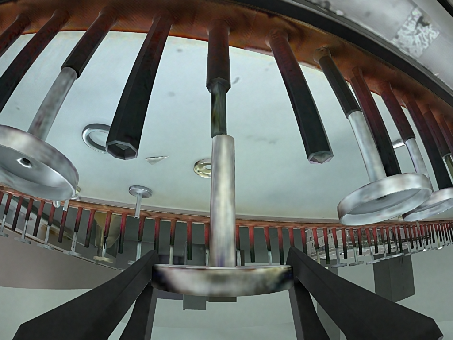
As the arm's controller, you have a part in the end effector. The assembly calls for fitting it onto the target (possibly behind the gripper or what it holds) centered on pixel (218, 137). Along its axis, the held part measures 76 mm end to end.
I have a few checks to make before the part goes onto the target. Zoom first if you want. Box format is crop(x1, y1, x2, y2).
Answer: crop(160, 110, 260, 210)
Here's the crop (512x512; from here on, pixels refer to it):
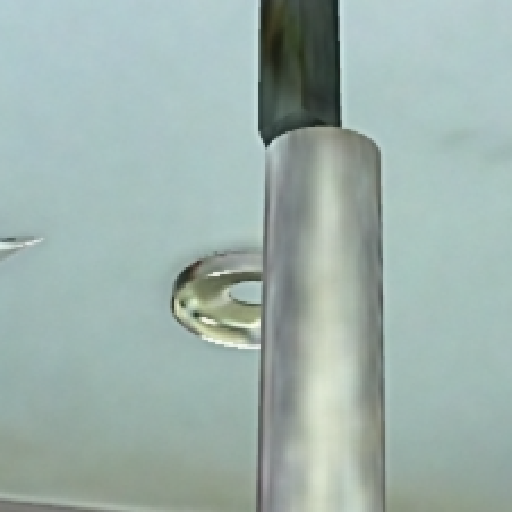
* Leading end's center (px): (323, 155)
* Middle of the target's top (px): (299, 139)
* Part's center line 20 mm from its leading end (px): (321, 329)
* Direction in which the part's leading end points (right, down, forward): [0.00, -0.92, 0.38]
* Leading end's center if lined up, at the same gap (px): (298, 146)
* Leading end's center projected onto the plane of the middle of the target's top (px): (323, 149)
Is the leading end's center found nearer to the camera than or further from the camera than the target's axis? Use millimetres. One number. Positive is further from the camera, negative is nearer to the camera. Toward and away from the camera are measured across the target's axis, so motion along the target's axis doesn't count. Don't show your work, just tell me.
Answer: 2
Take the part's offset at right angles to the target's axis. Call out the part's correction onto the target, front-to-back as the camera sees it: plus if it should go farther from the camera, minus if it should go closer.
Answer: -2 mm
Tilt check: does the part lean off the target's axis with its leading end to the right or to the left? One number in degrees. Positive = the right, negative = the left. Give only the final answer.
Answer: -0.5
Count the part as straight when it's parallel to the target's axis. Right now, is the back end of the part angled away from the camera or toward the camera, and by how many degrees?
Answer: Away from the camera, 5.6 degrees
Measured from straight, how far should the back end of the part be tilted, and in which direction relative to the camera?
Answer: 5.6°, toward the camera
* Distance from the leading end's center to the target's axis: 3 mm
